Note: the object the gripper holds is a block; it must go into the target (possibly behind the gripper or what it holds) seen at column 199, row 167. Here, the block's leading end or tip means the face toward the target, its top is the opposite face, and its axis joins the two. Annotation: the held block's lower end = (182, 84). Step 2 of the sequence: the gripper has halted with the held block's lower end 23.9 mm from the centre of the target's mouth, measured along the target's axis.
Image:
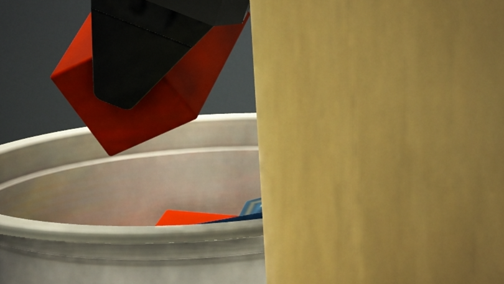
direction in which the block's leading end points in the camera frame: [0.52, 0.78, 0.36]
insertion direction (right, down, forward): [0.05, 0.98, 0.21]
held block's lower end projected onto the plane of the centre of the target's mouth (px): (187, 167)
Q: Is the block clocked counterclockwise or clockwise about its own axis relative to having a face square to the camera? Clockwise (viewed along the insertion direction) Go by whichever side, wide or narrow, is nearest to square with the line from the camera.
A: clockwise
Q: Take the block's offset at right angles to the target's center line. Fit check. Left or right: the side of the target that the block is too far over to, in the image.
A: Left
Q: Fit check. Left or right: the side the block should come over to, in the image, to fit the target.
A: Right
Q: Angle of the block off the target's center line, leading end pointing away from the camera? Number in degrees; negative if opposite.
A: +10
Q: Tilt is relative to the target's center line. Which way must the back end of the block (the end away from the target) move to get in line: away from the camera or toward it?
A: Away from the camera
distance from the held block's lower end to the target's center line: 3 mm
